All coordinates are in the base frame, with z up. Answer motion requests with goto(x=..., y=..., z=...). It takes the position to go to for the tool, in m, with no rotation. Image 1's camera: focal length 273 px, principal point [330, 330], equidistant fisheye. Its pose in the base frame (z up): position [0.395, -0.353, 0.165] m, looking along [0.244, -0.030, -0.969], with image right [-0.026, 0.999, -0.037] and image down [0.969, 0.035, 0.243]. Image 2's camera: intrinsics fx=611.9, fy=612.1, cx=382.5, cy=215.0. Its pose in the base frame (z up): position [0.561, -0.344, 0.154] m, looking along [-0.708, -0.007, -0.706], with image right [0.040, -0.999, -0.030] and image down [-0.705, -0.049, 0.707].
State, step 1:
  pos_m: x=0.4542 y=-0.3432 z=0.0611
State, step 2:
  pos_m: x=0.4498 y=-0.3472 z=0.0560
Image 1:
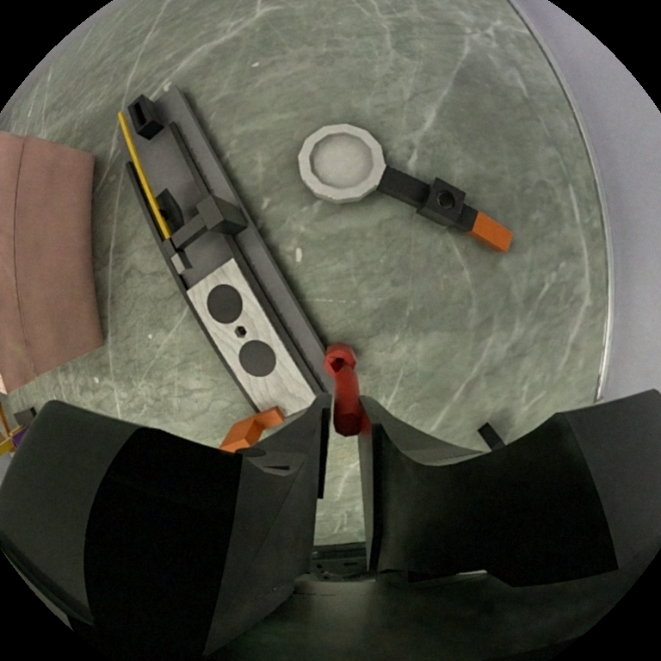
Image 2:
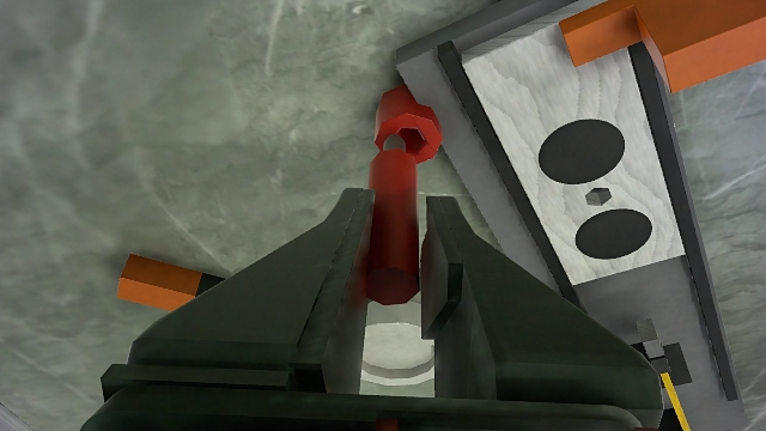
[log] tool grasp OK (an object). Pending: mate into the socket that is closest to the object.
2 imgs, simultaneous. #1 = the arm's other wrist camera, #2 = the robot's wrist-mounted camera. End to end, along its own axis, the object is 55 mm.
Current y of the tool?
-0.3472
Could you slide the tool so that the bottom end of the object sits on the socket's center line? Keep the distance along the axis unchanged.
goto(x=0.4483, y=-0.3511, z=0.0560)
